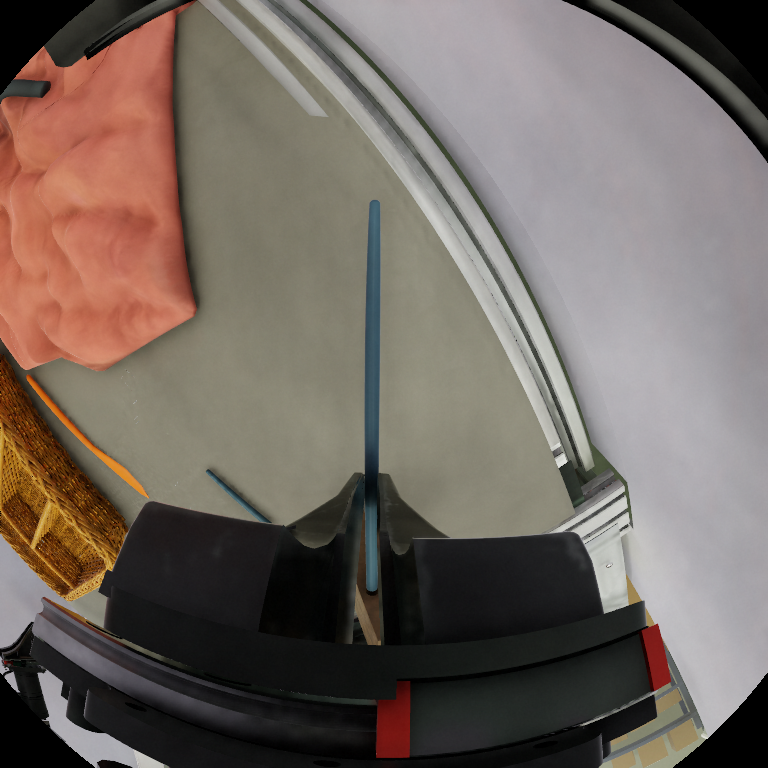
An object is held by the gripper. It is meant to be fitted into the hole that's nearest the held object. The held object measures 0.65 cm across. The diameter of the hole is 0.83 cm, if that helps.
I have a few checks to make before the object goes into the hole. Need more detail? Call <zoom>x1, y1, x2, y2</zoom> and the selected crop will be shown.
<zoom>340, 510, 440, 610</zoom>
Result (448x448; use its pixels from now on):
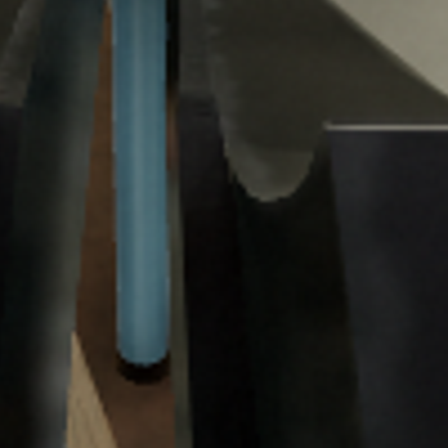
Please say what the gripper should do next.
It's lined up and straight, so guide it straight in.
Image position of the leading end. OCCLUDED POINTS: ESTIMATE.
(143, 349)
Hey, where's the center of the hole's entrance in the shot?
(144, 359)
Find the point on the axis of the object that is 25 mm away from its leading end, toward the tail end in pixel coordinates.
(142, 239)
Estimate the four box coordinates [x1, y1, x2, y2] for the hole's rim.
[113, 335, 175, 384]
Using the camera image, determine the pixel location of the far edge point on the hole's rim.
(144, 335)
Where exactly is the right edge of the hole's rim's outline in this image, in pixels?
(175, 360)
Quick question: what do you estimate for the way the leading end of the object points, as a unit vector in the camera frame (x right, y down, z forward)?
[-0.02, 0.94, 0.35]
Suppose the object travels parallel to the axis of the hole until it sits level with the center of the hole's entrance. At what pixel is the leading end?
(143, 359)
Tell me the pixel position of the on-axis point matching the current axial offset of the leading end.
(144, 349)
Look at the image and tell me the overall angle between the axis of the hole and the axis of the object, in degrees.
2
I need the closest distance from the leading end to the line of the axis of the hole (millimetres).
0.2
